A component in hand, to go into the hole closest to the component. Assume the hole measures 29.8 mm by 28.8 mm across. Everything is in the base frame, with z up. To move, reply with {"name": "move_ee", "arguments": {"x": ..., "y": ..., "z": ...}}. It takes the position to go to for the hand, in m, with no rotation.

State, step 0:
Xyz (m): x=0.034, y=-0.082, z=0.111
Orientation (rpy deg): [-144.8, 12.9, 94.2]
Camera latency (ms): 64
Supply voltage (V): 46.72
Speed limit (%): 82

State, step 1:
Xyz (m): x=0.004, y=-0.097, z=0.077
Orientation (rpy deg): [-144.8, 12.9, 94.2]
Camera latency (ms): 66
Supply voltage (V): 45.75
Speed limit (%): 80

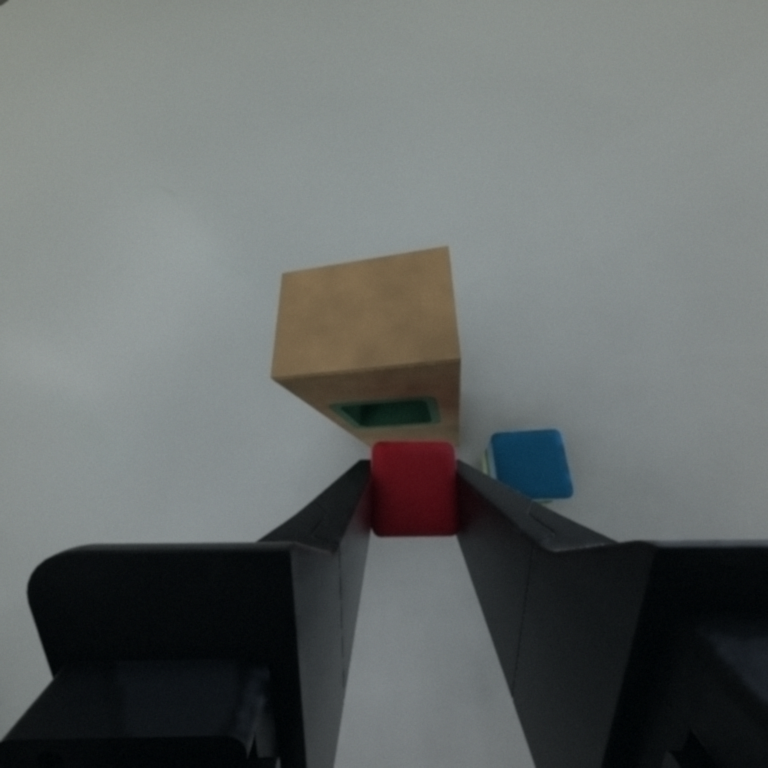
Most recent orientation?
[-144.8, 12.9, 94.2]
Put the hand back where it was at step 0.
{"name": "move_ee", "arguments": {"x": 0.034, "y": -0.082, "z": 0.111}}
